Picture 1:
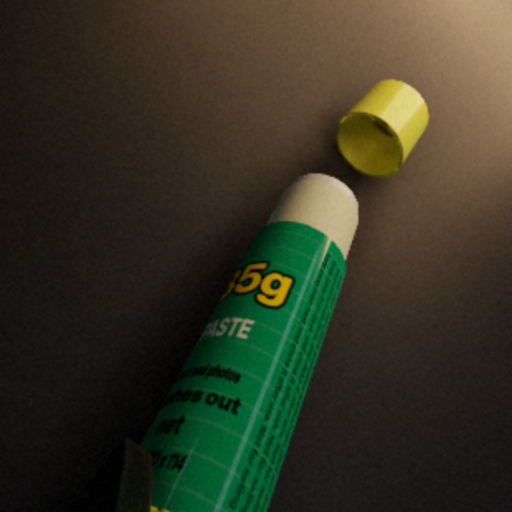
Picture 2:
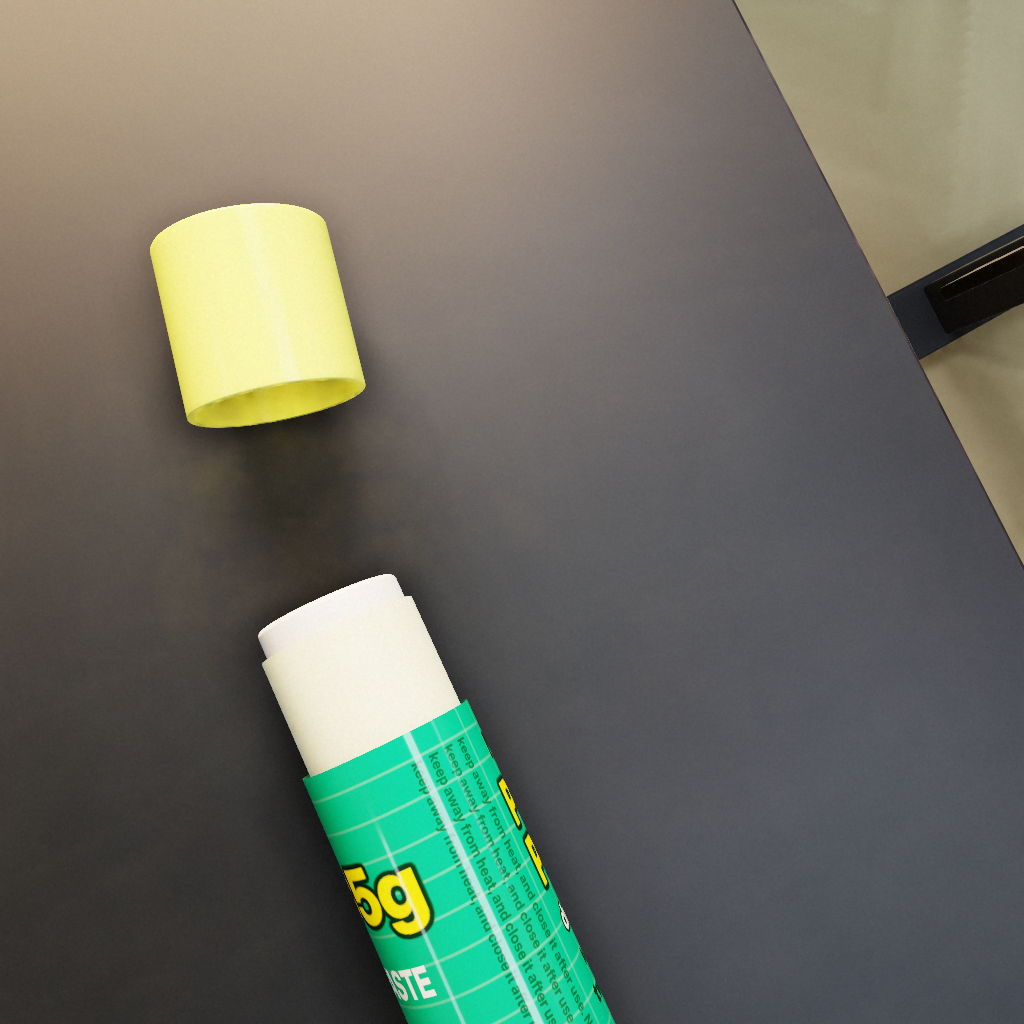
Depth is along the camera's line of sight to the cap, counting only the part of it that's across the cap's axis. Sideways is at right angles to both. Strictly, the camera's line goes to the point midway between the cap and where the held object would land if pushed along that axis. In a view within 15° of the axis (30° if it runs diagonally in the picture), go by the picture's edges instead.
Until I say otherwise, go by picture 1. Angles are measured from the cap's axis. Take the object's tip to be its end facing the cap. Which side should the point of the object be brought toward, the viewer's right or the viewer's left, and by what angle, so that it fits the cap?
The viewer's right, 11.5°
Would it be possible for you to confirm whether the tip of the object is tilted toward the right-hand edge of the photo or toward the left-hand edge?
It is tilted toward the left-hand edge.
